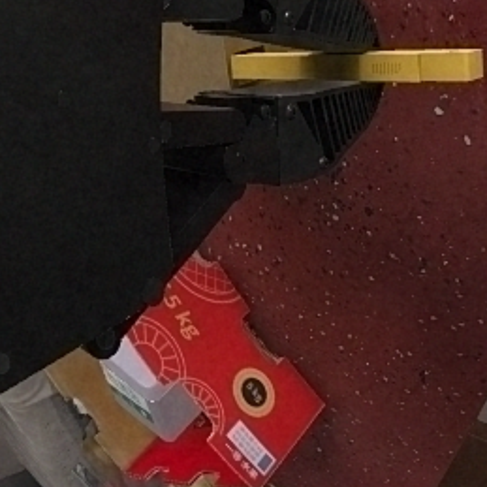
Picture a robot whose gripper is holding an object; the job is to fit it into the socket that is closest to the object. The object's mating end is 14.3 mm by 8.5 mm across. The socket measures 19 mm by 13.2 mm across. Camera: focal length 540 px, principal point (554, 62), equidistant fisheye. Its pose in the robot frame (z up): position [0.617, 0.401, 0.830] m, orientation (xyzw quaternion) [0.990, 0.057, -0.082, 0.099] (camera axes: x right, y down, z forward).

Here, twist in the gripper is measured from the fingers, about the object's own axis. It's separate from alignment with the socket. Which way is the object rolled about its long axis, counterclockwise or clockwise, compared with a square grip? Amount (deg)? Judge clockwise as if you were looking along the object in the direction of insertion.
Counterclockwise, 7°
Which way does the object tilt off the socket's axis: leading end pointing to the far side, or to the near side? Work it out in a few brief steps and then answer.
If it were straight, the object would be seen about 47° from end-on
It's seen about 41° from end-on
Its rear end leans 47 - 41 = 6° to the near side, so its leading end points to the far side
=> Far side
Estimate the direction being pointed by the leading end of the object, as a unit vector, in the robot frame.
[-0.98, -0.15, -0.10]
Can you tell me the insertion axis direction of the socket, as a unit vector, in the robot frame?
[-0.99, -0.15, 0.00]
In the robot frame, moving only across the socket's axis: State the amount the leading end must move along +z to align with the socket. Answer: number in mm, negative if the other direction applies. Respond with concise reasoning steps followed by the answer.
Move toward the bottom of the picture ≈ -0.1 mm, along [0.15, -0.97, 0.17]
Move to the far side ≈ 6.3 mm, along [0.03, -0.17, -0.98]
z: -0.1 × 0.17 + 6.3 × -0.98 = -6.2 mm
=> -6.2
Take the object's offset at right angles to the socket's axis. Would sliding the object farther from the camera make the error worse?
No
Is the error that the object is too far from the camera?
No
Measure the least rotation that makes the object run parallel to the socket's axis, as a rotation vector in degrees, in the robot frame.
[-1, 6, 0]
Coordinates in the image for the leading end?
(243, 65)
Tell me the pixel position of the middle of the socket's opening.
(251, 64)
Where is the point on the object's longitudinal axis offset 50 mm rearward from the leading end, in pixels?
(337, 65)
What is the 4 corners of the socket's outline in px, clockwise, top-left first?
(234, 52), (263, 44), (268, 75), (238, 86)
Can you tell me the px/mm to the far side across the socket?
1.6
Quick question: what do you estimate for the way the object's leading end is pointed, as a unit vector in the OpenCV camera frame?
[-0.96, 0.00, 0.28]
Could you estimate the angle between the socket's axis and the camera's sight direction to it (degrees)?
47°
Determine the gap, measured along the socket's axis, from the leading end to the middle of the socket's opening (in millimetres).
1.4 mm
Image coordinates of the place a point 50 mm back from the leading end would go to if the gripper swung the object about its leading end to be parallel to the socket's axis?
(345, 62)
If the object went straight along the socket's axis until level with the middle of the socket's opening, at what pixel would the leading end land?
(241, 65)
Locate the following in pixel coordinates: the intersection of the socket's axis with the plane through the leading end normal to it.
(254, 64)
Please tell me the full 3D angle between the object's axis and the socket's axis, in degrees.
6°
